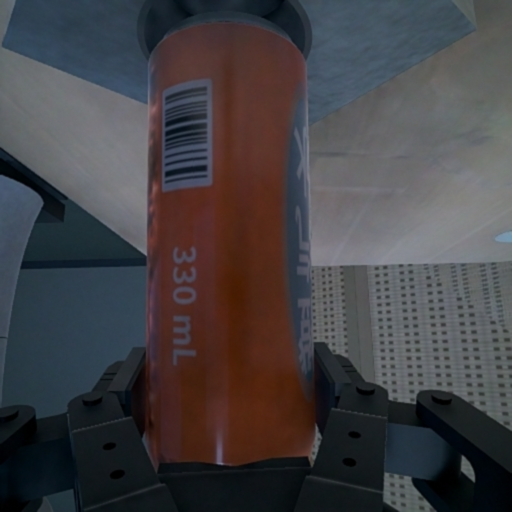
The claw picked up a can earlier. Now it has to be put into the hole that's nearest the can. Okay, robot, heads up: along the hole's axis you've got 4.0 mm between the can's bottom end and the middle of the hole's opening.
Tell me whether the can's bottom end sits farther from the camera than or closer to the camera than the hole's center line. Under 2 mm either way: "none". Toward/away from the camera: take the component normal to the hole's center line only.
none
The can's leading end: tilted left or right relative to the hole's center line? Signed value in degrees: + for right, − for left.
-1
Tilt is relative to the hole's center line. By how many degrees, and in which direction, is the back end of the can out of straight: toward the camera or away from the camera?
9°, away from the camera
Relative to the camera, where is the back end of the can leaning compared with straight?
Away from the camera
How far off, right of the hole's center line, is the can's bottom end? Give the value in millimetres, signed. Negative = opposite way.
1.0
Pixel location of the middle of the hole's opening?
(225, 46)
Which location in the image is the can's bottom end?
(228, 54)
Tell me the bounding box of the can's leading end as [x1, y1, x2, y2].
[159, 8, 295, 87]
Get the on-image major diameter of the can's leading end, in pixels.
136
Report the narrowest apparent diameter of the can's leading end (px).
78
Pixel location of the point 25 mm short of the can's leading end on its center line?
(228, 120)
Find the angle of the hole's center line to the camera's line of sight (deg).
49
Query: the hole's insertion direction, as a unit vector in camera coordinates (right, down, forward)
[-0.01, -0.97, 0.23]
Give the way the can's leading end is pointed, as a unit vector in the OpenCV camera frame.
[-0.01, -1.00, 0.08]
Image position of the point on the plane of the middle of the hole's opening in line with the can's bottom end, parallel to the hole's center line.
(228, 45)
